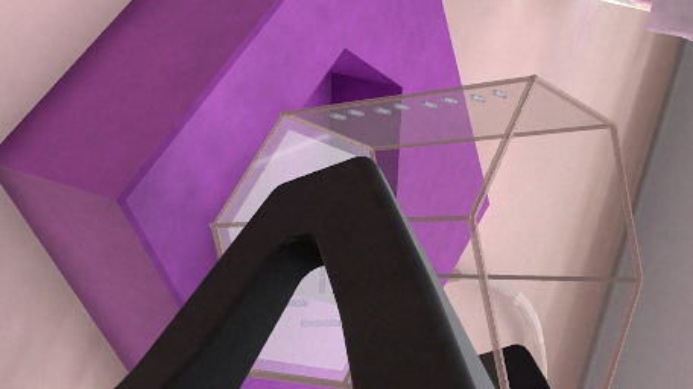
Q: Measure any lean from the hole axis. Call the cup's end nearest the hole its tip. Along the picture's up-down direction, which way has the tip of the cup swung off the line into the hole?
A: Downward

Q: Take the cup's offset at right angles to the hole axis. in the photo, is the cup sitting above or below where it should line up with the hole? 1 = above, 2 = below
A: 2

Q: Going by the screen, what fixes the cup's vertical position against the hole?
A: Bring it higher

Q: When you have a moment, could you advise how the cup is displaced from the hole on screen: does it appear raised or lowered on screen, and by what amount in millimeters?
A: Lowered, 12.1 mm

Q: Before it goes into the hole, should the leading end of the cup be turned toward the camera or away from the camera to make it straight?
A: toward

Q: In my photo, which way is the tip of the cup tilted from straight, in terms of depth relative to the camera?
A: Away from the camera

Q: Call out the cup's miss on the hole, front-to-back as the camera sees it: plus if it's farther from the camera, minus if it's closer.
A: -15.4 mm

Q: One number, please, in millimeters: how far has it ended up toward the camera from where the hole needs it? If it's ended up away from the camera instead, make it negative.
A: +15.4 mm
